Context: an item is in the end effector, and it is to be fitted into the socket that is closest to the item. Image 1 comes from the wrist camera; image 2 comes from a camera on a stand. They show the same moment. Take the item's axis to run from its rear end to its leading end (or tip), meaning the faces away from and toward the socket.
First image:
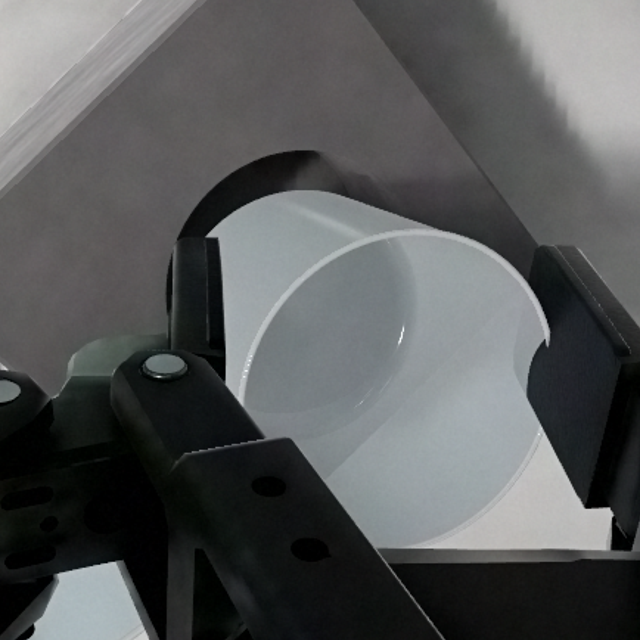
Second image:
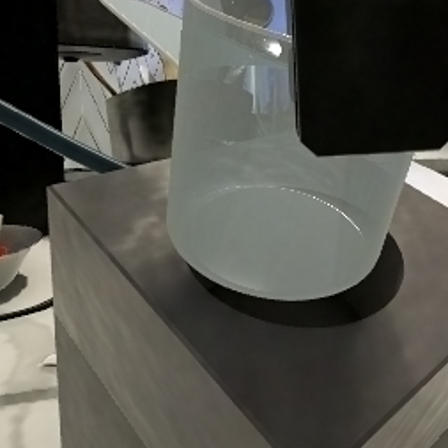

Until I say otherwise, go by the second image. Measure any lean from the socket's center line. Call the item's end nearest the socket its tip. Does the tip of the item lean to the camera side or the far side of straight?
It leans to the camera side, by 1.6°.
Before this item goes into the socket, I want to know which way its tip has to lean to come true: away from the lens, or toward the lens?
Away from the lens
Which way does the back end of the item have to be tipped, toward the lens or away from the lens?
Toward the lens
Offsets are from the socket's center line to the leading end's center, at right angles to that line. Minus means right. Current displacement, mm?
5 mm
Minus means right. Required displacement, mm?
-5 mm
